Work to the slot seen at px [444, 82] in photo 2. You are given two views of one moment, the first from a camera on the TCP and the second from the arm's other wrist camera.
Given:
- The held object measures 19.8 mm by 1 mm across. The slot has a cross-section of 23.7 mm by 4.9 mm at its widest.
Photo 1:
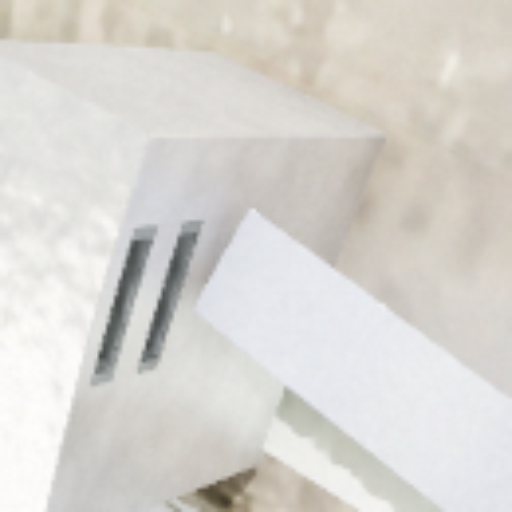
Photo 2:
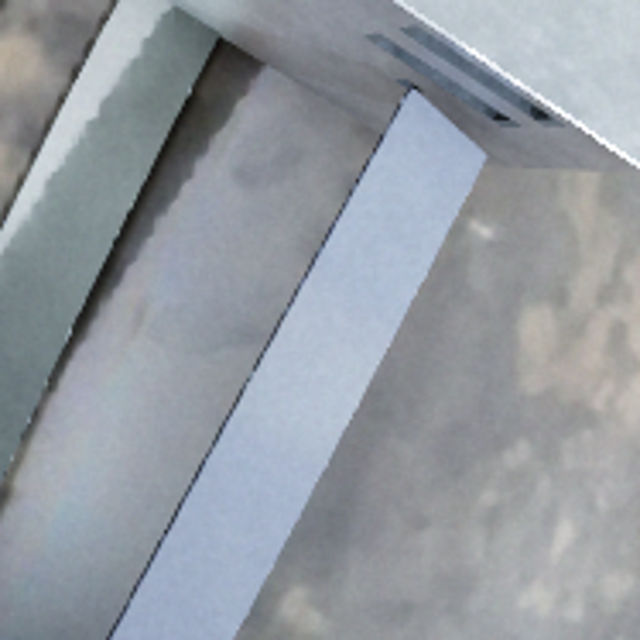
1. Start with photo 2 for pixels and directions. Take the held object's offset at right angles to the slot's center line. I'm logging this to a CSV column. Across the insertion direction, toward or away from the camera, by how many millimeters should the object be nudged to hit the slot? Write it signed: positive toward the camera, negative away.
10.1

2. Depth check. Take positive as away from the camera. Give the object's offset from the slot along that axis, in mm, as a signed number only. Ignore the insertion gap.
+10.1

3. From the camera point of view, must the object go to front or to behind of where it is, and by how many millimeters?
To front, 10.1 mm

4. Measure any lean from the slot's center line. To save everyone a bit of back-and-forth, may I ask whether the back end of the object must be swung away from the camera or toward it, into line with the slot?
Away

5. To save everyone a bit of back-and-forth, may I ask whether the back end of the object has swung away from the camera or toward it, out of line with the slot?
Toward

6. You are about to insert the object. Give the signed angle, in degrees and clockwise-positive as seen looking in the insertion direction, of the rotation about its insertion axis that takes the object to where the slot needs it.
-12°

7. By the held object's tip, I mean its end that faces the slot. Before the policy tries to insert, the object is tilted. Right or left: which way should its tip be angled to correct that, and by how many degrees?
Left, 3 degrees

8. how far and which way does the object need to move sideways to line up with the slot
3.3 mm left

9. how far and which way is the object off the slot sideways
3.3 mm right

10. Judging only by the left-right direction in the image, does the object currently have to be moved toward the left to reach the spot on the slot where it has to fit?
Yes
